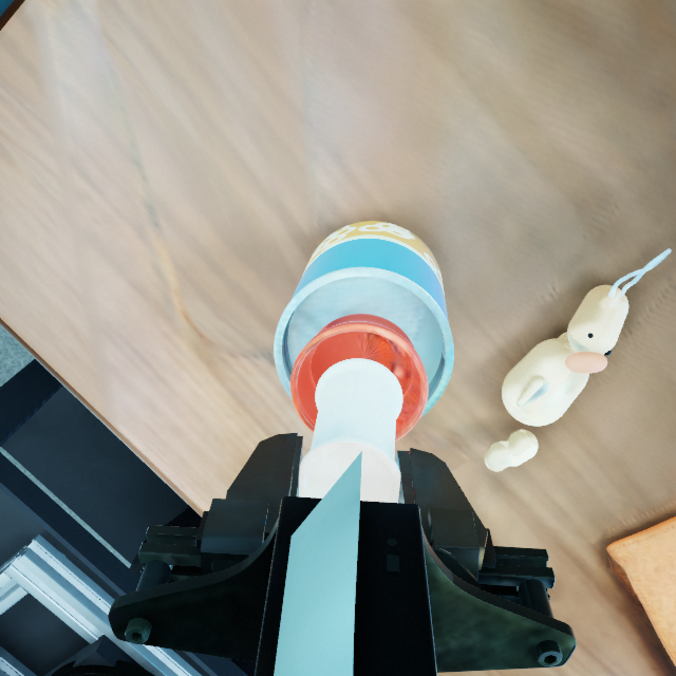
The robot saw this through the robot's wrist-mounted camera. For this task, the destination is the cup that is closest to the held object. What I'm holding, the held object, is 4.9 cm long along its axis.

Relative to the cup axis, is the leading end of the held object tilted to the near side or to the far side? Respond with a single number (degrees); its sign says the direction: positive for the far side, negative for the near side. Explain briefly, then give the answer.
If it were straight, the held object would be seen about 27° from end-on
It's seen about 30° from end-on
Its tail end leans 30 - 27 = 3° to the far side, so its leading end points to the near side
Answer: -3
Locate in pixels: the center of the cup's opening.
[358, 390]
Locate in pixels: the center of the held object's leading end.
[359, 396]
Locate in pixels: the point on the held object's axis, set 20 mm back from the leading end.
[355, 428]
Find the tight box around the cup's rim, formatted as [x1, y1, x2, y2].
[296, 331, 421, 445]
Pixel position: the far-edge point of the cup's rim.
[350, 444]
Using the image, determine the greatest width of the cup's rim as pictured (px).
125
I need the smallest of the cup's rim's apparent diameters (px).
112
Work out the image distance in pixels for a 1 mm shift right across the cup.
2.9
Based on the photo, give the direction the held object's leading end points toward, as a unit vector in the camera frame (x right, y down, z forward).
[0.08, -0.43, 0.90]
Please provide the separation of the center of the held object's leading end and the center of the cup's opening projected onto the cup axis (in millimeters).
4.9
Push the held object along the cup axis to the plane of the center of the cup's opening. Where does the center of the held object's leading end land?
[359, 390]
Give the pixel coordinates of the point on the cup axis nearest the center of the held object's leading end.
[357, 396]
